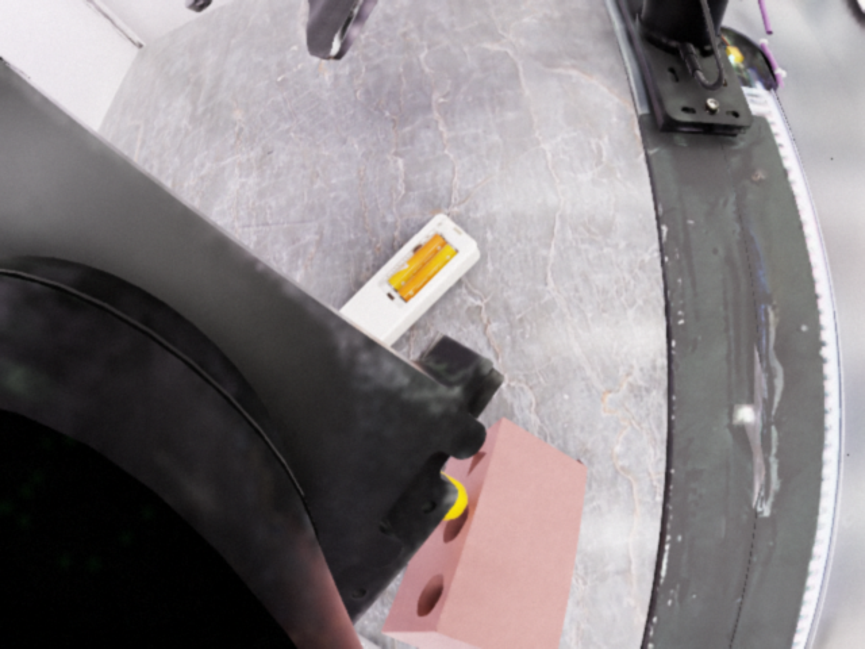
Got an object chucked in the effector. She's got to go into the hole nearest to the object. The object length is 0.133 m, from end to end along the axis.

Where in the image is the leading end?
(460, 507)

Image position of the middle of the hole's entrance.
(455, 522)

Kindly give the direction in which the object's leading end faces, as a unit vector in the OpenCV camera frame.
[0.76, 0.59, 0.29]

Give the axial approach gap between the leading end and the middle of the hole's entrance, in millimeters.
1.6

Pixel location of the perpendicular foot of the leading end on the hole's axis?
(452, 521)

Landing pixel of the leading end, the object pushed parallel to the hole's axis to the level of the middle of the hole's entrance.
(463, 508)

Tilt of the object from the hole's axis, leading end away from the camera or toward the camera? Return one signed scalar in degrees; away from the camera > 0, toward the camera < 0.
13.2

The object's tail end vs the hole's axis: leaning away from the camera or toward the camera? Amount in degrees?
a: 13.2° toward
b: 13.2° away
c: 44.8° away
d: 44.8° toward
a

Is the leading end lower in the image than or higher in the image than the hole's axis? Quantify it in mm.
6.5 mm higher
